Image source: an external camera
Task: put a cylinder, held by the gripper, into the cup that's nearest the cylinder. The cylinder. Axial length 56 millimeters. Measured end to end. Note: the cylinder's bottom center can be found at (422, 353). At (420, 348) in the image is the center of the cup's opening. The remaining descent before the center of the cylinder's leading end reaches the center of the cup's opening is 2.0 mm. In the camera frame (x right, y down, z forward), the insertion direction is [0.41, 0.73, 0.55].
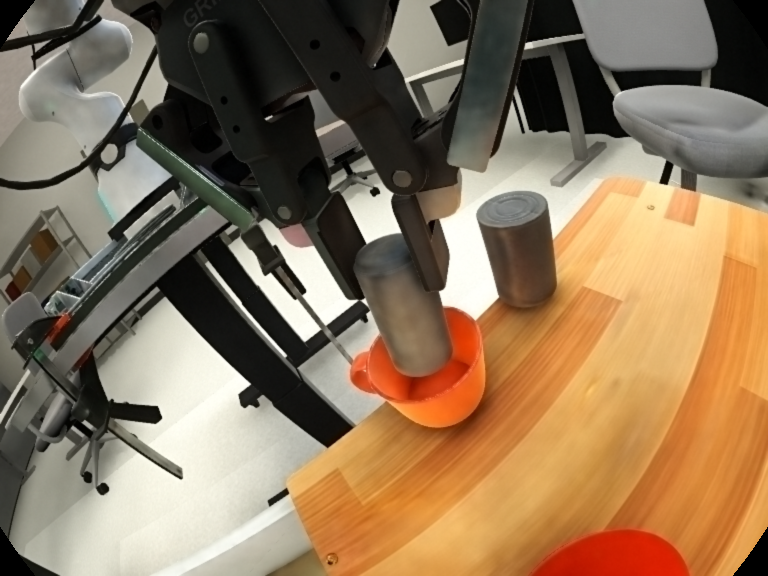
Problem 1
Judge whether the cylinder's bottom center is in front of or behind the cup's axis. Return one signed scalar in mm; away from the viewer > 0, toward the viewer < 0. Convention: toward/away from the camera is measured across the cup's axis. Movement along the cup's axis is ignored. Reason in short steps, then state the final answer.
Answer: Bottom at (422, 353), cup at (420, 348)
Gap along the axis ≈ 2.0 mm
Pushed straight in, it lands at (424, 356)
Its miss has a component of 8.3 px toward the viewer
Scale that way ≈ 1.56 px/mm
Offset = 8.3 / 1.56 = 5.3 mm
=> -5.3
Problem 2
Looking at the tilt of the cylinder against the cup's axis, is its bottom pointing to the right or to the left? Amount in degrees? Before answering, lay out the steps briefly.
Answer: Bottom at (422, 353)
50 mm back along its center line: (390, 259)
If it were straight, that would be at (376, 269)
The difference has a component of 17.0 px to the right
At about 2.78 px/mm, that's 17.0 / 2.78 = 6.1 mm
Its top leans asin(6.1 / 50) = 7° that way, so its bottom points to the left
=> left, 7 degrees
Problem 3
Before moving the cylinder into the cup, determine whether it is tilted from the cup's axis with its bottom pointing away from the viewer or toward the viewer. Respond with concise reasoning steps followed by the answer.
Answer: Bottom at (422, 353)
50 mm back along its center line: (390, 259)
If it were straight, that would be at (376, 269)
The difference has a component of 3.2 px away from the viewer
At about 1.36 px/mm, that's 3.2 / 1.36 = 2.4 mm
Its top leans asin(2.4 / 50) = 3° that way, so its bottom points toward the viewer
=> toward
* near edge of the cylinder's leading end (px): (434, 374)
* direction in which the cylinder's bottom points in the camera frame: [0.31, 0.81, 0.50]
